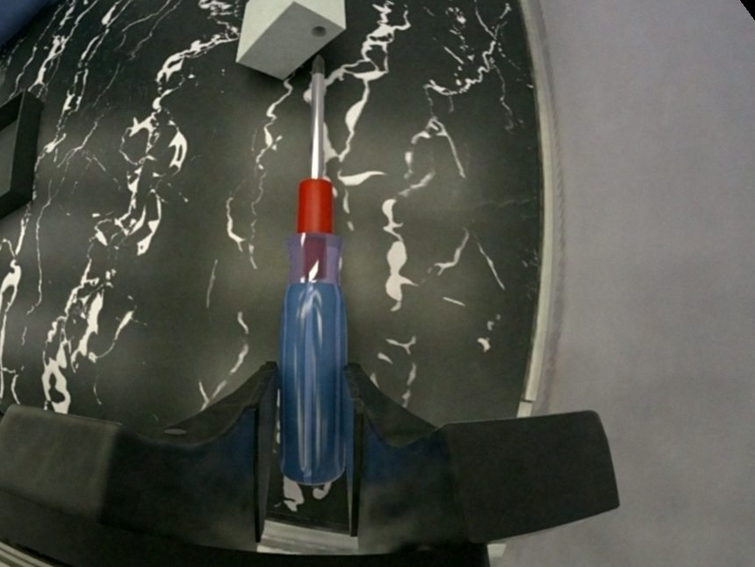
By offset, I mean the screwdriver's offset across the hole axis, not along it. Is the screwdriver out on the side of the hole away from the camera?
Yes
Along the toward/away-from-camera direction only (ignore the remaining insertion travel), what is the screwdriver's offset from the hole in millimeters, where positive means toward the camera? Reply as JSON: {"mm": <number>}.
{"mm": -5.3}
